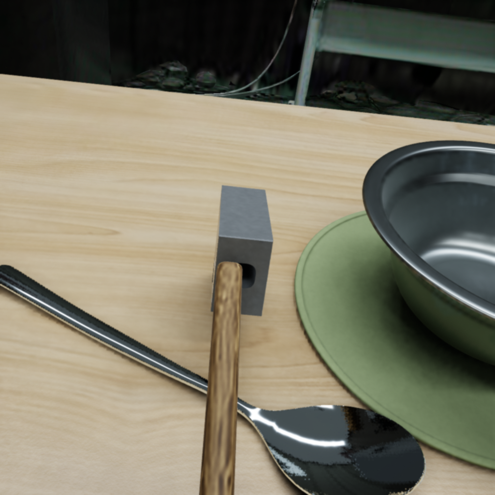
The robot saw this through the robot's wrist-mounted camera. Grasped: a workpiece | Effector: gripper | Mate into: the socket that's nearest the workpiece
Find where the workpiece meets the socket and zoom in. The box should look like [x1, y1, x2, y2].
[120, 190, 330, 400]
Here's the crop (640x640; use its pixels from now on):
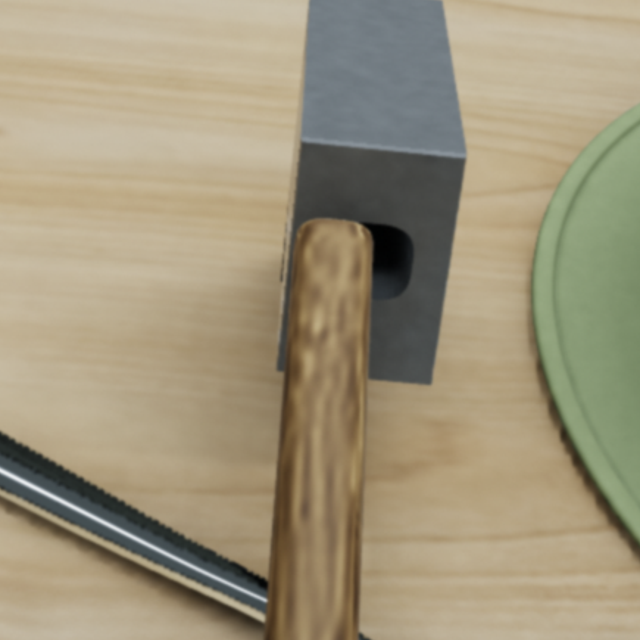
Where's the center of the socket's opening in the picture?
[370, 262]
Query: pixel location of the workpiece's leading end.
[333, 244]
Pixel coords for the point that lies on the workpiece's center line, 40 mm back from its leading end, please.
[312, 607]
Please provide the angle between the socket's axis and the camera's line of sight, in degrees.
28°
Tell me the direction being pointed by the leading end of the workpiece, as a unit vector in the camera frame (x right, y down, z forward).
[0.01, -0.65, 0.76]
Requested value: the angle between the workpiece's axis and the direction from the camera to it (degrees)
43°
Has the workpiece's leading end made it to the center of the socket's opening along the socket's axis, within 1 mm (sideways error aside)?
no
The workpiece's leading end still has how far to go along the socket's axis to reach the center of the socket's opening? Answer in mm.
24.2 mm
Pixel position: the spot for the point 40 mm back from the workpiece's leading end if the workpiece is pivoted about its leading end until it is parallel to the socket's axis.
[328, 500]
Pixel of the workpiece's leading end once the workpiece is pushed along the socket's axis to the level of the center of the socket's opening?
[335, 140]
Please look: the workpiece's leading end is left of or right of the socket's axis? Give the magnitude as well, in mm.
left, 3.8 mm
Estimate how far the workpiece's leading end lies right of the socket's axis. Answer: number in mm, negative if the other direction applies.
-3.8
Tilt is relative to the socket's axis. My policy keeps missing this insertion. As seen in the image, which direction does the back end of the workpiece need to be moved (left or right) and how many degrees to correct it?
Right, 2 degrees
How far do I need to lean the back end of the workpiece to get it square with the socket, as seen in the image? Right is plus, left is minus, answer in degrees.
2°
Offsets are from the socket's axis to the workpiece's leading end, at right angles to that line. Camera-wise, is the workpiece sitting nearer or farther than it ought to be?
nearer
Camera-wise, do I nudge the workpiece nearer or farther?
farther
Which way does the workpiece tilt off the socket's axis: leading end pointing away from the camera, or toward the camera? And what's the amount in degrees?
toward, 16°
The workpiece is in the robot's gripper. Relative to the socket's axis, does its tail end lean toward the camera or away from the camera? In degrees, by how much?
away, 16°
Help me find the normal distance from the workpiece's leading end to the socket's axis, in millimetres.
15.1 mm
